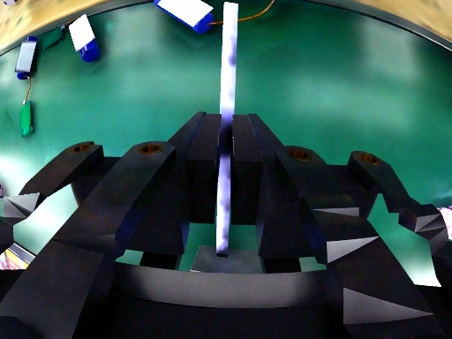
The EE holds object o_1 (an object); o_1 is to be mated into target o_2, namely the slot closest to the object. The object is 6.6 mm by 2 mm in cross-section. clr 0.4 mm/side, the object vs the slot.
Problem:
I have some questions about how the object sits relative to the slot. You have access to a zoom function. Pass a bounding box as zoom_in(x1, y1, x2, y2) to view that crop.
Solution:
zoom_in(150, 220, 250, 320)
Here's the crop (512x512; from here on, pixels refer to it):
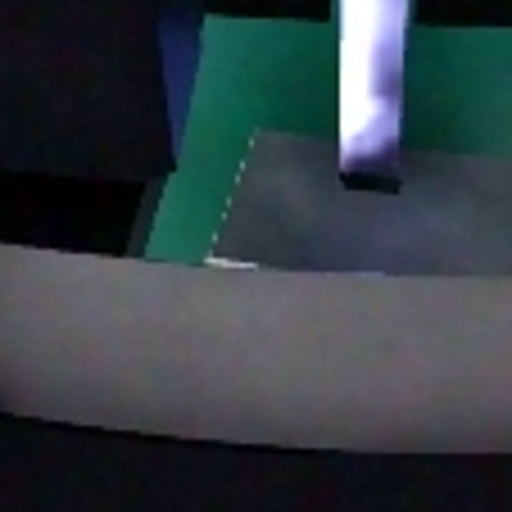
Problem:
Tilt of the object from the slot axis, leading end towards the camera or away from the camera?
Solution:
towards
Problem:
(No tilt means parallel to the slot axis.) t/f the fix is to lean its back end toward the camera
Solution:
true
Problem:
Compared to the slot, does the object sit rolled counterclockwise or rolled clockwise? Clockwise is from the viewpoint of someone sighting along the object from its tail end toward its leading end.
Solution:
counterclockwise
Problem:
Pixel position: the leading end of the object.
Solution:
[368, 166]
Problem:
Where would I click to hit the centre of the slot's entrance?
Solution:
[370, 183]
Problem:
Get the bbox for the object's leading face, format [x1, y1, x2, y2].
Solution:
[340, 157, 397, 174]
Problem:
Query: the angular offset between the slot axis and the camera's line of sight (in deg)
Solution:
46.2°
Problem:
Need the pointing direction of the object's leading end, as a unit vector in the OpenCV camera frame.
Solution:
[-0.04, 0.95, 0.30]
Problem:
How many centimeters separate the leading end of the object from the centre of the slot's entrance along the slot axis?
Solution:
0.3 cm
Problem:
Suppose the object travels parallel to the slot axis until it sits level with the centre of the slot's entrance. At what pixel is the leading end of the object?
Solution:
[368, 181]
